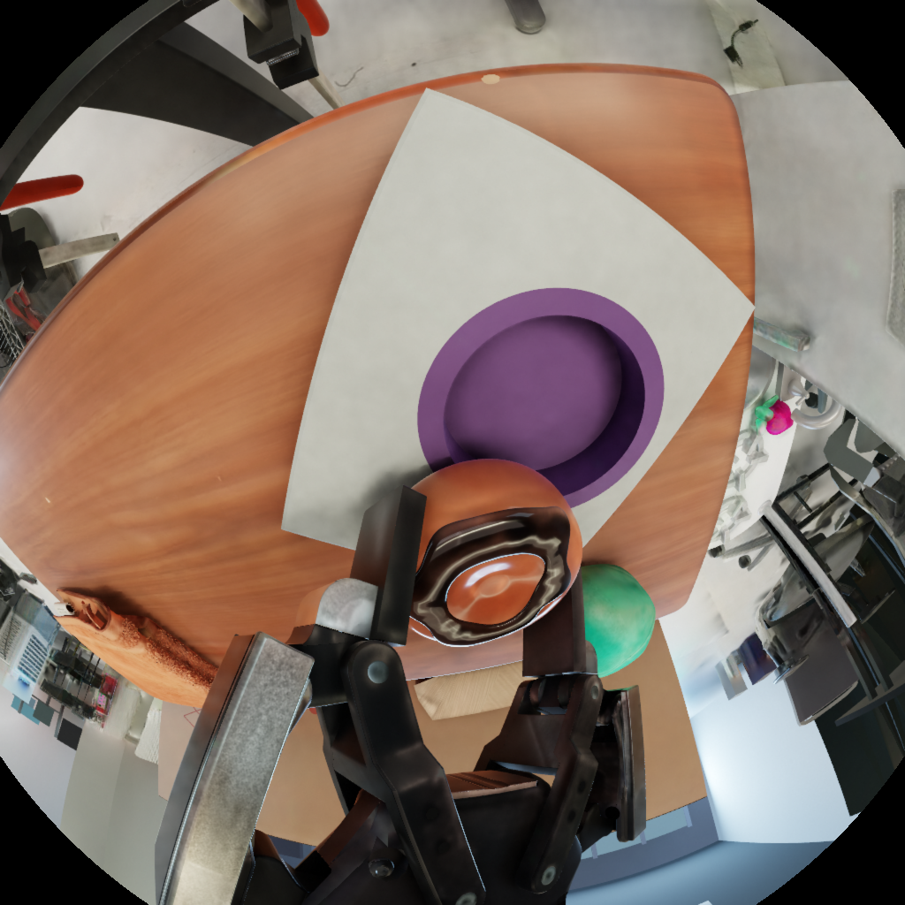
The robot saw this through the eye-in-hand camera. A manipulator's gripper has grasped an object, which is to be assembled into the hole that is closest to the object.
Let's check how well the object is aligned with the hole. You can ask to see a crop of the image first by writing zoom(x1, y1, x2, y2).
zoom(230, 220, 770, 760)
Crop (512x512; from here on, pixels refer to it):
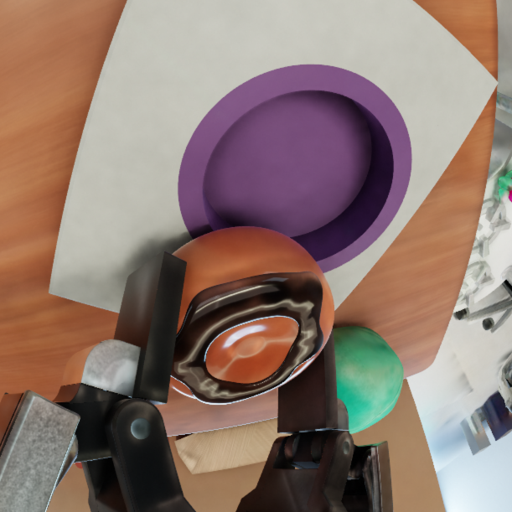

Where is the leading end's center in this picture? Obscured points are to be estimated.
[229, 299]

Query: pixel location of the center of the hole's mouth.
[304, 190]

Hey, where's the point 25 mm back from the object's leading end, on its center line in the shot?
[252, 352]

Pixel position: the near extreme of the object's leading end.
[200, 233]

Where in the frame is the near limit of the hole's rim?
[282, 94]

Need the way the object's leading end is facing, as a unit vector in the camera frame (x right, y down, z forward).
[-0.23, -0.46, 0.86]

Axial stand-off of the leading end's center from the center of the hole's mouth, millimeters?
8 mm

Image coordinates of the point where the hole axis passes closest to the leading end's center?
[312, 203]

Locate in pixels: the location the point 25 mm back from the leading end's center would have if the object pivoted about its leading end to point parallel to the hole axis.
[238, 360]

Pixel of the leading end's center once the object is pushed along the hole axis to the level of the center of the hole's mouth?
[227, 283]

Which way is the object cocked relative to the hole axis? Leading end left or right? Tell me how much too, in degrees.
left, 10.9°

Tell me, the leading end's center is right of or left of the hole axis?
left

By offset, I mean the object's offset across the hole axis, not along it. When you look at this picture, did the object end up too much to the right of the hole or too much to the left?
left

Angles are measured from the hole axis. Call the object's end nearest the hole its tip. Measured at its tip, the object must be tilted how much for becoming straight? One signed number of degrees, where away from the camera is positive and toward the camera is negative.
-3.3°

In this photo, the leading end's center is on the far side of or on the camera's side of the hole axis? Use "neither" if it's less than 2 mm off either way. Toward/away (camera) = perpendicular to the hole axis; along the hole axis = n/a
far side

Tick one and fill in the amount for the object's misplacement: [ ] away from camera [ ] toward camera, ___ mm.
Away from camera, 28 mm
